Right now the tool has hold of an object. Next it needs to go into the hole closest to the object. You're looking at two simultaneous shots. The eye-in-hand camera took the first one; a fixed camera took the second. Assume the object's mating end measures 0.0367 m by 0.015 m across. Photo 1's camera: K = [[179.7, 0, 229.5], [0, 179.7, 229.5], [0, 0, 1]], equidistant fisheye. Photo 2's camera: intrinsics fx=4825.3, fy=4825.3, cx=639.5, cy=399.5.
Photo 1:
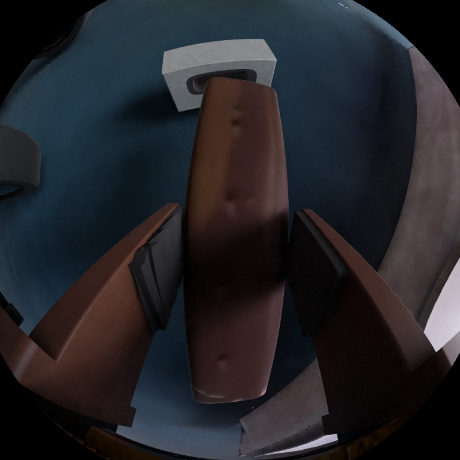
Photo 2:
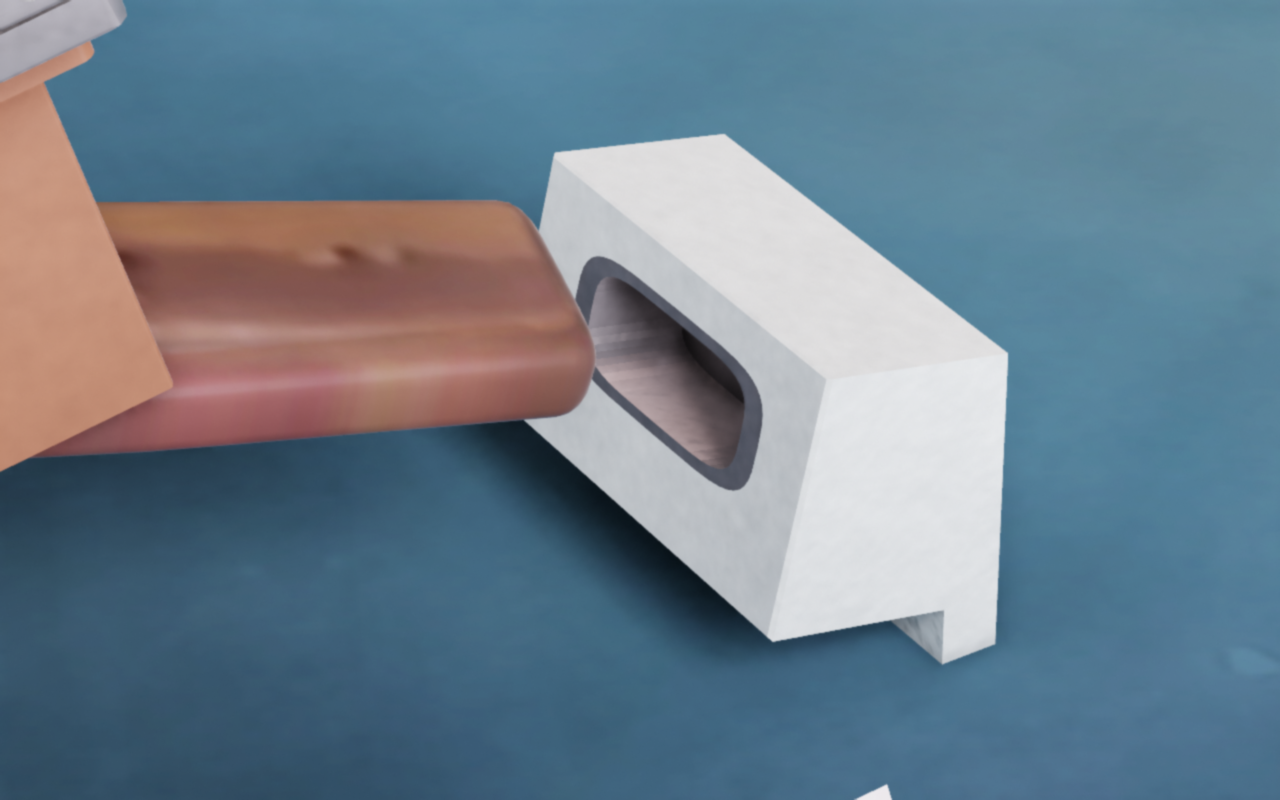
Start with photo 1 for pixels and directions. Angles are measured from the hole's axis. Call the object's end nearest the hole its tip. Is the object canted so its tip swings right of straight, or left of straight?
Right

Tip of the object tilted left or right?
Right

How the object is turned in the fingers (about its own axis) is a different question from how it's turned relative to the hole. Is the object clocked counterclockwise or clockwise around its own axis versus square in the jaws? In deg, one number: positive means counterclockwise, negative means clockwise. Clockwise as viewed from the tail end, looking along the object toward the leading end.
-12

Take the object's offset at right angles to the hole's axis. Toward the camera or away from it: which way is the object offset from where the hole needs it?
Toward

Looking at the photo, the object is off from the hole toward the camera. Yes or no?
Yes

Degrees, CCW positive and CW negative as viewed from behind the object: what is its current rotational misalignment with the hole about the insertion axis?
-11°

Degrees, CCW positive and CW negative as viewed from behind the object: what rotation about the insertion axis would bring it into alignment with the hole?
11°
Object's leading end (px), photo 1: [240, 86]
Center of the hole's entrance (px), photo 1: [222, 81]
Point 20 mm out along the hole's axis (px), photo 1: [226, 100]
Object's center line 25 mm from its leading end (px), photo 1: [240, 122]
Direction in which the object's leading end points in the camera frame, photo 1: [0.04, -1.00, 0.01]
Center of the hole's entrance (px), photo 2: [664, 371]
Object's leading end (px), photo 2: [559, 306]
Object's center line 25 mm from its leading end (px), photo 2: [387, 313]
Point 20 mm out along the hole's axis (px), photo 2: [547, 388]
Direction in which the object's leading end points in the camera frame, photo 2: [0.91, -0.05, 0.41]
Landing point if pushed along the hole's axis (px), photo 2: [715, 285]
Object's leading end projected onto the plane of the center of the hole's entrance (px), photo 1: [232, 60]

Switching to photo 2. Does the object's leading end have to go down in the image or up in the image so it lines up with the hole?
Down

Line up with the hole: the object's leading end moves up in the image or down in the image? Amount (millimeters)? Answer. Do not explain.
Down, 11.0 mm

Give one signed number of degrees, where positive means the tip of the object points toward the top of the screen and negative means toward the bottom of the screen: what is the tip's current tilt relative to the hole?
-5

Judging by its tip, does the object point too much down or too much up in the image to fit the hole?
down
